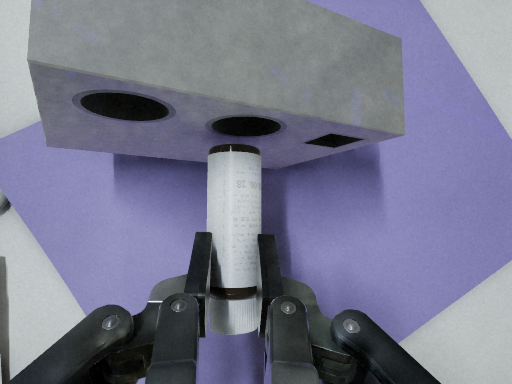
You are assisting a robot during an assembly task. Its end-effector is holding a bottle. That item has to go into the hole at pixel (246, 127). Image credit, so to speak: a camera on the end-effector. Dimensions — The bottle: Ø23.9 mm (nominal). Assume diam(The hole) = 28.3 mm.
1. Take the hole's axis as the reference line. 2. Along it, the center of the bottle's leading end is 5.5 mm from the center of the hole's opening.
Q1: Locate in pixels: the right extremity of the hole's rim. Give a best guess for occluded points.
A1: x=280, y=128
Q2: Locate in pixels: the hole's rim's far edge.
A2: x=245, y=136
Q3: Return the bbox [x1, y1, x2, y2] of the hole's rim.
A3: [211, 116, 280, 136]
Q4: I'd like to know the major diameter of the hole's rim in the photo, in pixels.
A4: 70 px
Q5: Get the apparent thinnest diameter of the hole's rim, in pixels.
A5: 20 px
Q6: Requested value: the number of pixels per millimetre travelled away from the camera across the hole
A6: 0.7
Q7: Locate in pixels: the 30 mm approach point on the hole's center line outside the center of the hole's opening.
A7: x=245, y=200
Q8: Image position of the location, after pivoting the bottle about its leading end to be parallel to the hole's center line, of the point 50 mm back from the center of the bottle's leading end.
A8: x=233, y=261
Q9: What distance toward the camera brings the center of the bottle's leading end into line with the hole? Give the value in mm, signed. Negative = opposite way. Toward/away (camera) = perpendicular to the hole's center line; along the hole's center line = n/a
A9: 16
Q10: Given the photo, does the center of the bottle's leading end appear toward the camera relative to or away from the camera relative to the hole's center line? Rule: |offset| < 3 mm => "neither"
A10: Away
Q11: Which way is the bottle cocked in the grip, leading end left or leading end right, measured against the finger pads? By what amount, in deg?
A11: Left, 2°
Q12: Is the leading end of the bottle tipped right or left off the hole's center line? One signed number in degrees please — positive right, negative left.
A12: 0
